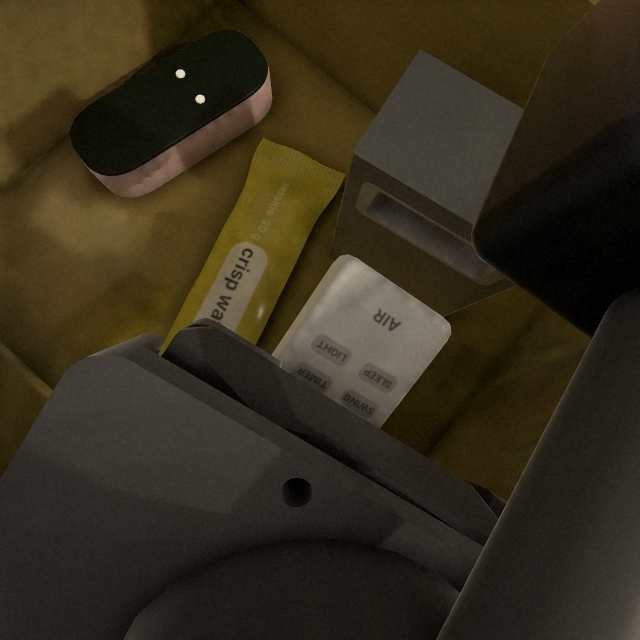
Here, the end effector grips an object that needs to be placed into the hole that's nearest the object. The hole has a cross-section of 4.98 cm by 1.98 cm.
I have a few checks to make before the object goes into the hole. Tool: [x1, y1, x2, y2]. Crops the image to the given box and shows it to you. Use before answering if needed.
[270, 160, 570, 460]
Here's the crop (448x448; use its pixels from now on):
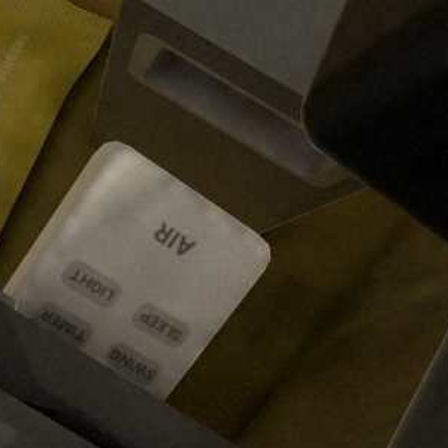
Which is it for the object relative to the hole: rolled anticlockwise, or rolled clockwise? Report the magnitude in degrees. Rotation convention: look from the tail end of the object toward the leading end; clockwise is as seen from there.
clockwise, 16 deg
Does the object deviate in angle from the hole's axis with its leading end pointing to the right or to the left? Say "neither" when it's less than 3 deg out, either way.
right
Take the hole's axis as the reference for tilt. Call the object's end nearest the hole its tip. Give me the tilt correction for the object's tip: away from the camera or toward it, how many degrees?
Away from the camera, 19°
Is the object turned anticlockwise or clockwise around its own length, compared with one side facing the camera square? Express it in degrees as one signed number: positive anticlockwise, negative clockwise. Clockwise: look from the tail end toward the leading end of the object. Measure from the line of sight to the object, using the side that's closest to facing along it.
-21
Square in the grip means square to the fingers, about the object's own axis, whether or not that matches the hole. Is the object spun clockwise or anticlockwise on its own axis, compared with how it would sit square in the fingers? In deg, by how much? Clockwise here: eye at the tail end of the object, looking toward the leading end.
clockwise, 6 deg
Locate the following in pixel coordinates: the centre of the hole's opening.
(237, 115)
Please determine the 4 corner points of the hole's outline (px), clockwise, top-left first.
(156, 42), (349, 157), (308, 179), (141, 79)
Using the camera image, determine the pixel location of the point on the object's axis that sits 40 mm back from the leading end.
(97, 324)
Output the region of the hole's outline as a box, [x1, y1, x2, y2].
[141, 42, 349, 179]
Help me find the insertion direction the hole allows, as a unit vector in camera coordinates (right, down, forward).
[0.52, -0.84, 0.15]
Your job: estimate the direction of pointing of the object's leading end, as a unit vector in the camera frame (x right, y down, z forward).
[0.55, -0.81, -0.19]
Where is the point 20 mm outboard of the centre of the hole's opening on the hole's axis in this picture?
(196, 184)
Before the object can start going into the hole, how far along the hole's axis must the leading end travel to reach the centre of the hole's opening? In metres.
0.0217 m
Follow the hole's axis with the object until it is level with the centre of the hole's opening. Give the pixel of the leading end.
(238, 115)
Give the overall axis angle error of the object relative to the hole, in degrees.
20 deg
